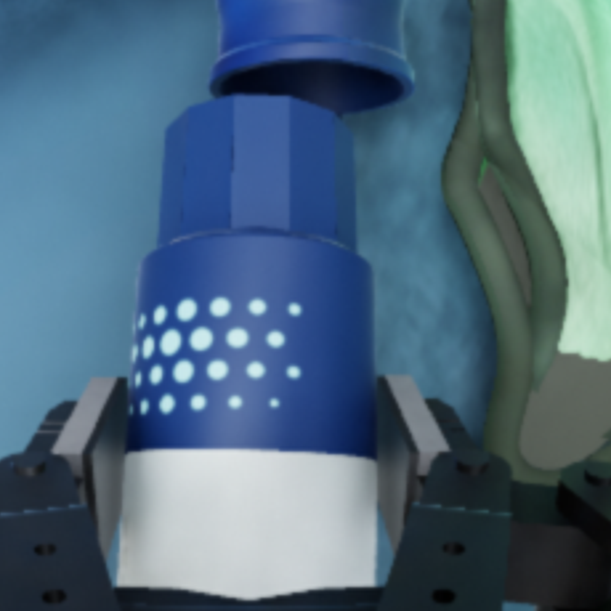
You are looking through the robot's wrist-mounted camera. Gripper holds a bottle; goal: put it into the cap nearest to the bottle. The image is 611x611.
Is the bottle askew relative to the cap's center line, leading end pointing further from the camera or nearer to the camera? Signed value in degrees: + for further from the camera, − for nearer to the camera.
15
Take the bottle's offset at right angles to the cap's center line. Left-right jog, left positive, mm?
-12 mm
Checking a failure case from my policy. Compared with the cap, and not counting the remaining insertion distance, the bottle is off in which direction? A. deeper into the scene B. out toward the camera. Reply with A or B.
B
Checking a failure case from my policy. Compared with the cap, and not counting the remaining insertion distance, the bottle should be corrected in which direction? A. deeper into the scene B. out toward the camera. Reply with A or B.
A
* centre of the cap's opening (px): [311, 91]
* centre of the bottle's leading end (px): [259, 142]
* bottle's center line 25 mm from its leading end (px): [256, 248]
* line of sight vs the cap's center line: 74°
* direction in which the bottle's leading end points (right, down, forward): [0.04, -0.94, 0.33]
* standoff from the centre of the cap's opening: 14 mm
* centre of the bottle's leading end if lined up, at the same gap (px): [312, 148]
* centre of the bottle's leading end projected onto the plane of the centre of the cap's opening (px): [259, 83]
